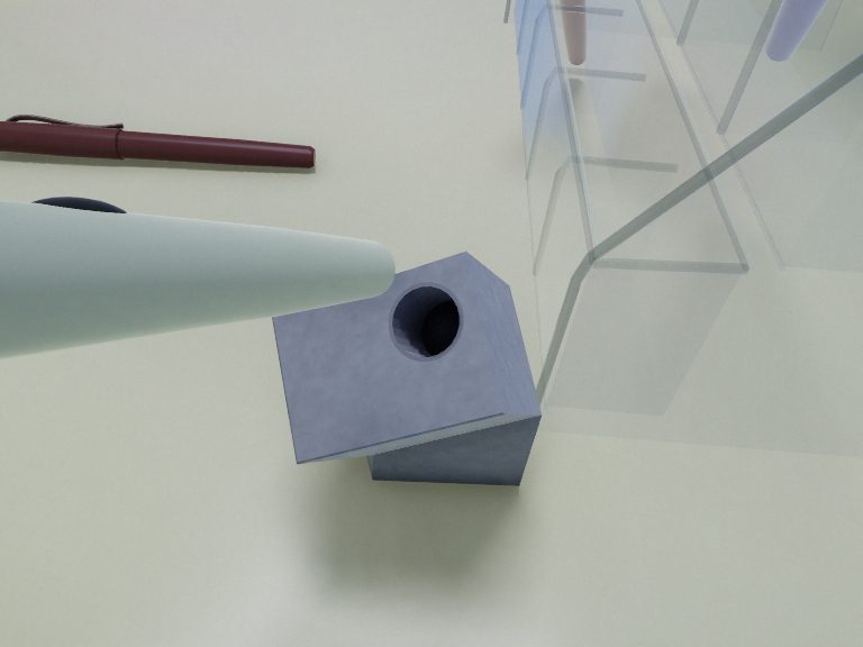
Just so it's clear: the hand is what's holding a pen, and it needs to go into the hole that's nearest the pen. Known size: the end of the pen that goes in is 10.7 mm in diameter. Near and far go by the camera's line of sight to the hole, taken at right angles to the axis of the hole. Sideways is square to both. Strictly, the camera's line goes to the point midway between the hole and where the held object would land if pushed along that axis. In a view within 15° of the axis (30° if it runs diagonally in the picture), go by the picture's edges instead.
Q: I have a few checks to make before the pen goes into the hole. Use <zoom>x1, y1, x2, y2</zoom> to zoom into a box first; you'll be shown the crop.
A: <zoom>210, 100, 510, 400</zoom>
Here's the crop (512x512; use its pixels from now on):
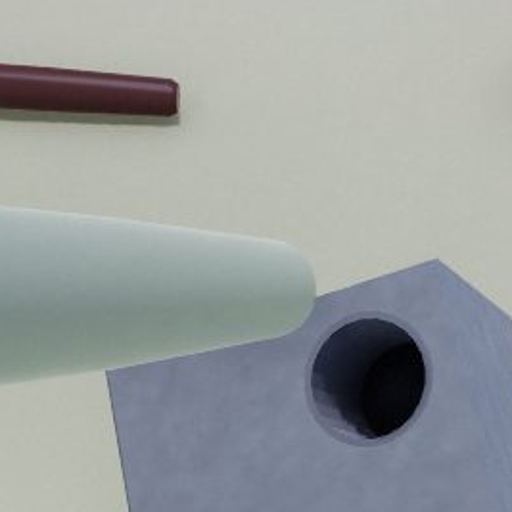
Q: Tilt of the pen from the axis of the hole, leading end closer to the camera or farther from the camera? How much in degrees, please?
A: Farther, 6.5°
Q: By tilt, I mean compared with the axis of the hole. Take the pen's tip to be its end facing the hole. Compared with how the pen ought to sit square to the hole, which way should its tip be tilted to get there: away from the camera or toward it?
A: Toward it
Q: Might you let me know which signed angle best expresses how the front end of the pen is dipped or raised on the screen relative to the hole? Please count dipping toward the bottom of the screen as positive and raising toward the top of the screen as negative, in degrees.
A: -10.9°
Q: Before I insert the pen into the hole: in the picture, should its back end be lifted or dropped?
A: Lifted
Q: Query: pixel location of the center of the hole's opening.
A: [367, 378]
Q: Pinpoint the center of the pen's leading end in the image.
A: [278, 288]
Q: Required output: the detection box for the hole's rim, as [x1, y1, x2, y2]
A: [310, 318, 425, 439]
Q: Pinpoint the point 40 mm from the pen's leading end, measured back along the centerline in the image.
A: [56, 294]
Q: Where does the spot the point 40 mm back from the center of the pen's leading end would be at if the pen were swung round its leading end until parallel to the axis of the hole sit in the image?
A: [43, 172]
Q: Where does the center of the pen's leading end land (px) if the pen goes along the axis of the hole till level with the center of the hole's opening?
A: [369, 333]
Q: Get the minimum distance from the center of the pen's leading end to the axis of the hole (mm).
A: 6 mm
